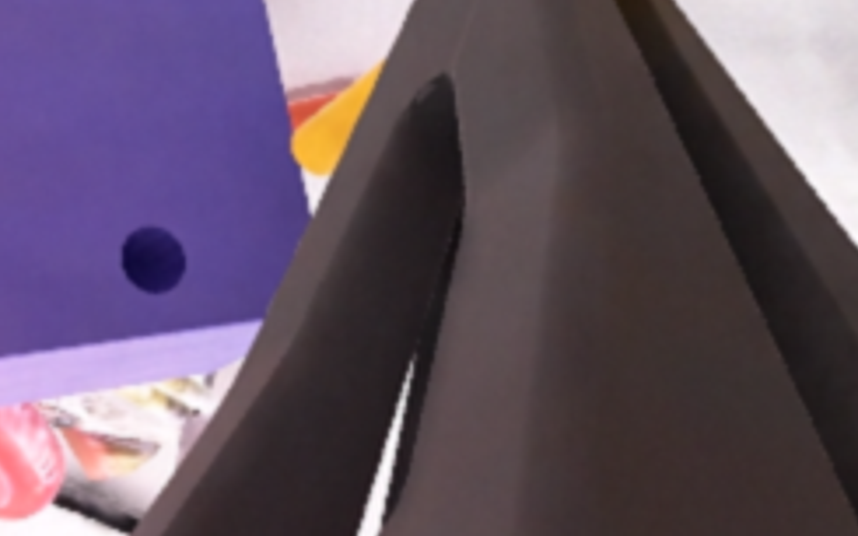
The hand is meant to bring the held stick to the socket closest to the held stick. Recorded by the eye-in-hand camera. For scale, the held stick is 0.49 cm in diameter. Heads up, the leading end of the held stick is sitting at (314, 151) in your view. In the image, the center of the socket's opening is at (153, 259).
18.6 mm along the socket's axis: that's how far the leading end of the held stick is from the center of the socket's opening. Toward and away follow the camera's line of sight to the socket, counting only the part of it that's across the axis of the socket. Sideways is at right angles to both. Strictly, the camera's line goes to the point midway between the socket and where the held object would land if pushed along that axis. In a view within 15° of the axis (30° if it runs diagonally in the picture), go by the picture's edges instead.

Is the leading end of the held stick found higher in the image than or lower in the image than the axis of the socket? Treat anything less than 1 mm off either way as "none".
none
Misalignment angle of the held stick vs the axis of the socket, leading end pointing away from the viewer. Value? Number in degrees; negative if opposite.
-4
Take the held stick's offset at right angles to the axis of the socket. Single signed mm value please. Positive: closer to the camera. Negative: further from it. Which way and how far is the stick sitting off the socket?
-7.5
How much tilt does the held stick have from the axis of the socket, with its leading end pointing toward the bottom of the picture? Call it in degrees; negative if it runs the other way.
3
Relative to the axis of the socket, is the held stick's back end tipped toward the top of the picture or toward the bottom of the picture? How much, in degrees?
up, 3 degrees
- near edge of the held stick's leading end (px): (294, 164)
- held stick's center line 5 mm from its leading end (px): (345, 128)
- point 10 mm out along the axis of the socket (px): (204, 227)
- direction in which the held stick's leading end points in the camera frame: [-0.59, 0.44, 0.68]
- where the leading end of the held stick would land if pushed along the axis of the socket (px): (215, 216)
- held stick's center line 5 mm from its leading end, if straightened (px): (344, 132)
